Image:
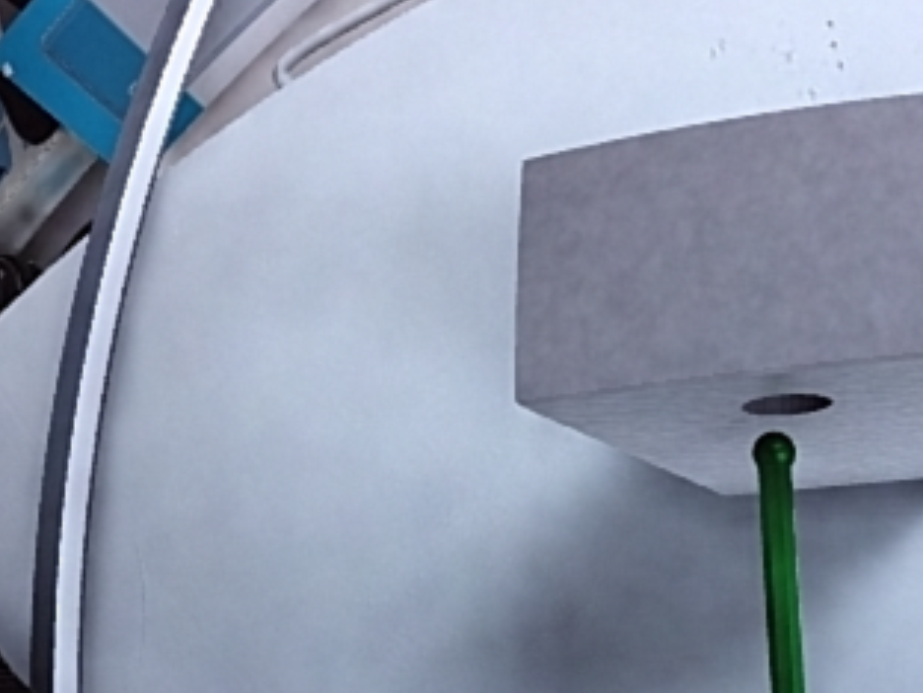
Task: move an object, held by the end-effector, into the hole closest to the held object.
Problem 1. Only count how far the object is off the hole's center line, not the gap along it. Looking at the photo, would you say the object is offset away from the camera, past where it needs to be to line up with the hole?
Yes
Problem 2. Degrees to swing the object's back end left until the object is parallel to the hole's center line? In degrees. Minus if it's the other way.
0
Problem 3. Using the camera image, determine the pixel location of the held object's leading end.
(773,431)
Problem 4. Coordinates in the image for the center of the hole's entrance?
(786,405)
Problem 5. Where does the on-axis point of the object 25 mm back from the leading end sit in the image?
(784,635)
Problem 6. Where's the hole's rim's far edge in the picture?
(787,415)
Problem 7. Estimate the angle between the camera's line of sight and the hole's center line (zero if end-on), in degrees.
77°
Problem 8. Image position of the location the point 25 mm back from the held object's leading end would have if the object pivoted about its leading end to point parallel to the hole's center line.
(786,635)
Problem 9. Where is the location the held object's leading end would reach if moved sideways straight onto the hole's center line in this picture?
(788,424)
